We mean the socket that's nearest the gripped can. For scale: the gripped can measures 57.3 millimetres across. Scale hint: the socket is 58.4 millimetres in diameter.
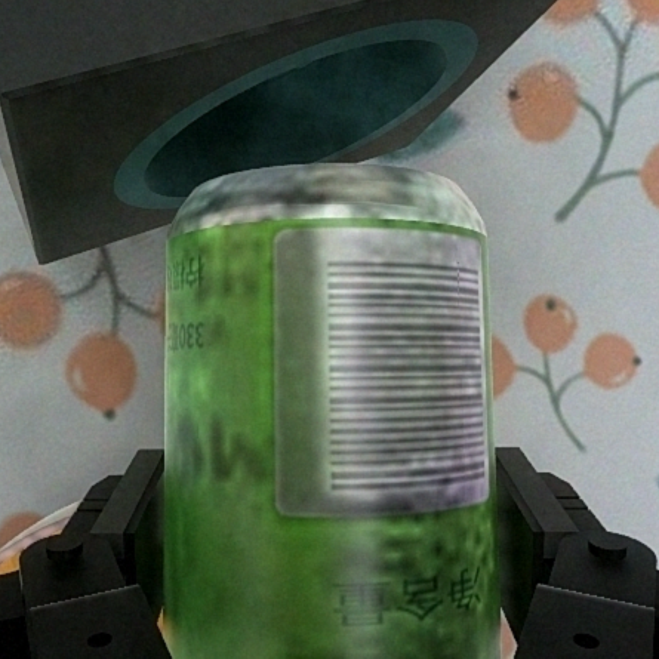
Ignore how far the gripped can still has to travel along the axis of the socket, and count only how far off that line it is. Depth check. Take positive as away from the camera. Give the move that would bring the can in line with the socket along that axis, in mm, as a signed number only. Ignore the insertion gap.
-3
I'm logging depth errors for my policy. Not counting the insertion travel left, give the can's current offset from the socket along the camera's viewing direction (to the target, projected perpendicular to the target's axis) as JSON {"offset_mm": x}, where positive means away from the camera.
{"offset_mm": 3}
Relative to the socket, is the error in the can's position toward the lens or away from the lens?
Away from the lens
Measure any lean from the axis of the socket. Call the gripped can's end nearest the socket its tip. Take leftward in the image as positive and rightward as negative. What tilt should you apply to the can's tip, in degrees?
21°
